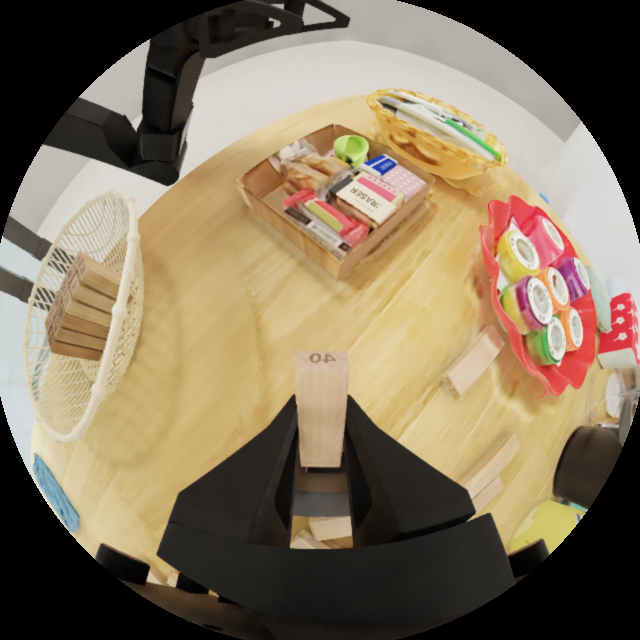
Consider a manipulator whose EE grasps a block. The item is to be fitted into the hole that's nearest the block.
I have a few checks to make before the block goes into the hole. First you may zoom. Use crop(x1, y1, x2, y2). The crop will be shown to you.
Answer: crop(210, 350, 430, 570)
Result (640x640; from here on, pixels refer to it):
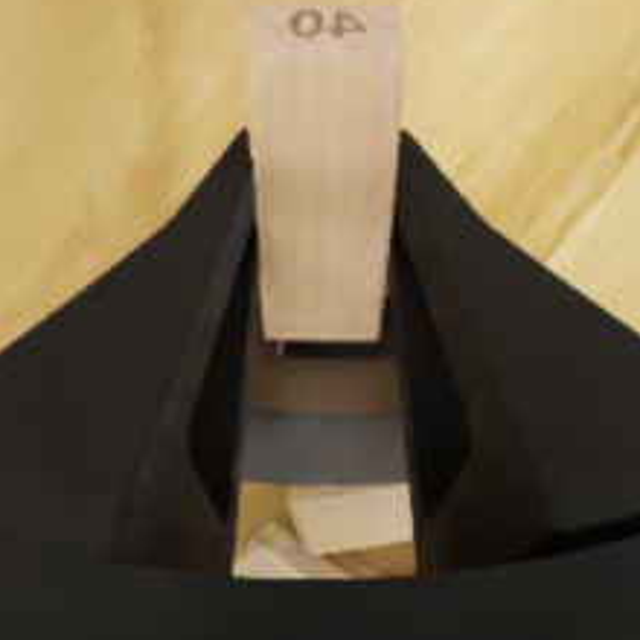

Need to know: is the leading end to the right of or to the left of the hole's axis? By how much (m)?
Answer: 0.0048 m left

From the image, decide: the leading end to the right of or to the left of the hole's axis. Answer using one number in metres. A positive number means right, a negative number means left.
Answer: -0.0048

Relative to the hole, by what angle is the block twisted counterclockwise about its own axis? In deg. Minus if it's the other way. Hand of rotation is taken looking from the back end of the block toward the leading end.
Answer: 0.4

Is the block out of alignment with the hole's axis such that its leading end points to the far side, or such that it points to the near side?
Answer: far side

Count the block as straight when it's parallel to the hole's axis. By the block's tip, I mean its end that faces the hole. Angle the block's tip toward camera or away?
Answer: toward
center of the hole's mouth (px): (346, 325)
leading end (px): (322, 316)
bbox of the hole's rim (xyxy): [277, 294, 416, 356]
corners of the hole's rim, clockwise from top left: (283, 294), (408, 295), (416, 356), (277, 356)
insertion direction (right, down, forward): [0.00, 0.98, 0.18]
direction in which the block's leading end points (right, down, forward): [-0.01, 0.95, 0.31]
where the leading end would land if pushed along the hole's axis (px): (322, 328)
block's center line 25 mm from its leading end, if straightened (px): (322, 219)
